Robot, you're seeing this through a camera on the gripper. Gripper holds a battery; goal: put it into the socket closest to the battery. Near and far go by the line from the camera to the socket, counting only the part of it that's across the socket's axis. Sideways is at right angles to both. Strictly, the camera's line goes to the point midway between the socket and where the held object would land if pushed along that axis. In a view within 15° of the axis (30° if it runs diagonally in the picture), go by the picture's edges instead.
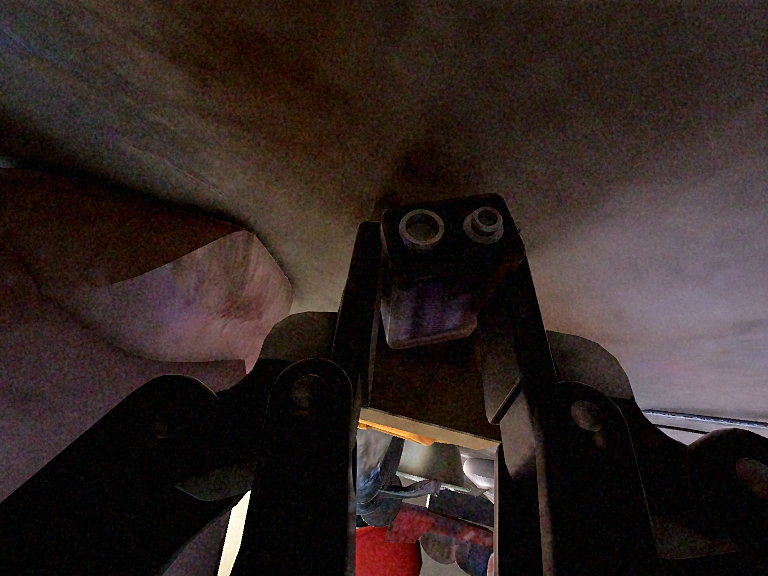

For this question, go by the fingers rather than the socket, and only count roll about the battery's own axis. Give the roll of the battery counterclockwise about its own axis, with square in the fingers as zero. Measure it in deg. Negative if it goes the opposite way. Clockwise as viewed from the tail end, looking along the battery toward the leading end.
+16

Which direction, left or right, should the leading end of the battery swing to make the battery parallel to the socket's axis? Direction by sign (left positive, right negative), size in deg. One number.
0

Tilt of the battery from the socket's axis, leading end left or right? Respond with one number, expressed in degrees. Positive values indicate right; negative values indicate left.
0

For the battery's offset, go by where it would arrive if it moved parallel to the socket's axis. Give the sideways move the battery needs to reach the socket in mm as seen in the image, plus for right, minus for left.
+8.6 mm

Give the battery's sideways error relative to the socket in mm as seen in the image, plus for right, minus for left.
-8.6 mm

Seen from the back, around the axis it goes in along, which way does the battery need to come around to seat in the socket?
Clockwise

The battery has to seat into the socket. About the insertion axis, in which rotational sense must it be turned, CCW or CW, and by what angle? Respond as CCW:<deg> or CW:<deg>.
CW:25

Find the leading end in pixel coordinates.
(425, 318)

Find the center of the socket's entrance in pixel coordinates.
(446, 337)

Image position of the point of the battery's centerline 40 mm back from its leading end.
(447, 245)

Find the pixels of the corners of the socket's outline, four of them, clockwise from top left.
(412, 304), (490, 322), (484, 373), (401, 353)

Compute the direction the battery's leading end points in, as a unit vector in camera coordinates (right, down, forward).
[-0.01, 0.45, 0.89]

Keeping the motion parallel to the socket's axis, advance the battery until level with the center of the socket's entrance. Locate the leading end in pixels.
(421, 331)

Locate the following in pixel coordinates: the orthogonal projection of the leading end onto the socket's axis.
(453, 324)

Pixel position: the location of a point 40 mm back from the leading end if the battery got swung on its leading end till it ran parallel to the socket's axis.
(447, 243)
